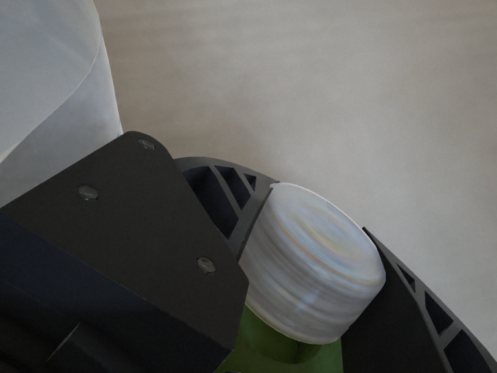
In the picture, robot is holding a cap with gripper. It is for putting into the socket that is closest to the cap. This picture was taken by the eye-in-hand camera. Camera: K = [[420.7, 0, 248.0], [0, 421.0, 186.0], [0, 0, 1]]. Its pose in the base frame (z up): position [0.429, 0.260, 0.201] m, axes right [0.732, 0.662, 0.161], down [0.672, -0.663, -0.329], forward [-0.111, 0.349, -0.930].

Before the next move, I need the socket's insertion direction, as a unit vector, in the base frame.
[0.00, -0.70, -0.71]
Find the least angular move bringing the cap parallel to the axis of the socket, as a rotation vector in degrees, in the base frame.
[0, 3, -3]
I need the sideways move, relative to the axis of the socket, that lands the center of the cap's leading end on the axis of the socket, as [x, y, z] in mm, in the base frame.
[-1.6, 1.3, -1.3]
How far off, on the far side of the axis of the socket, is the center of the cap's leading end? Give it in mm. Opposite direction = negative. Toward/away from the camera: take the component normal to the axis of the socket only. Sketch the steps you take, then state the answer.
Leading end at (283, 281), socket at (264, 291)
Gap along the axis ≈ 8.2 mm
Pushed straight in, it lands at (266, 298)
Its miss has a component of 3.2 px towards the camera
Scale that way ≈ 1.94 px/mm
Offset = 3.2 / 1.94 = 1.6 mm
=> -1.6
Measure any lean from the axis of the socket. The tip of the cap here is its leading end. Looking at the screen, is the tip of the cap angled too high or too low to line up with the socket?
Too low
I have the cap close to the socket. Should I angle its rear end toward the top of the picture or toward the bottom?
Bottom
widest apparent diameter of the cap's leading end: 152 px
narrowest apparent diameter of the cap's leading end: 78 px
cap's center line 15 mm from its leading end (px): (315, 243)
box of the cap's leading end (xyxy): [220, 229, 344, 346]
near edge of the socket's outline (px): (227, 327)
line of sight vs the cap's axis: 59°
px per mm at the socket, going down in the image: 3.5
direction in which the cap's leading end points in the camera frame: [-0.52, 0.75, 0.40]
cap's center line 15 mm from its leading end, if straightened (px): (318, 246)
